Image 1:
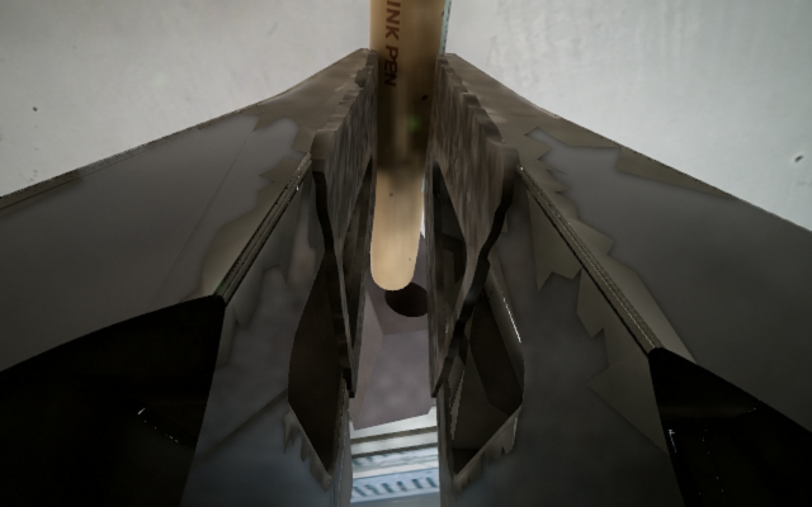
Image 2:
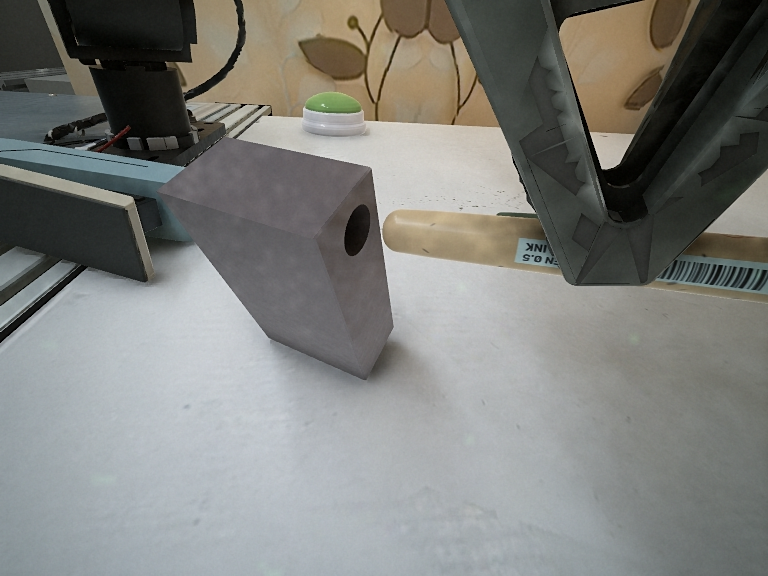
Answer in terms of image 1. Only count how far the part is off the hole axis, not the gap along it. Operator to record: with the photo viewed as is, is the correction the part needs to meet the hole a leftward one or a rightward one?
Rightward
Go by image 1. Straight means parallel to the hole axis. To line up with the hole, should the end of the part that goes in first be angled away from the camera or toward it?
toward
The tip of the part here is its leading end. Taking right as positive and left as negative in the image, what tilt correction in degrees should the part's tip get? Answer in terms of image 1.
-8°
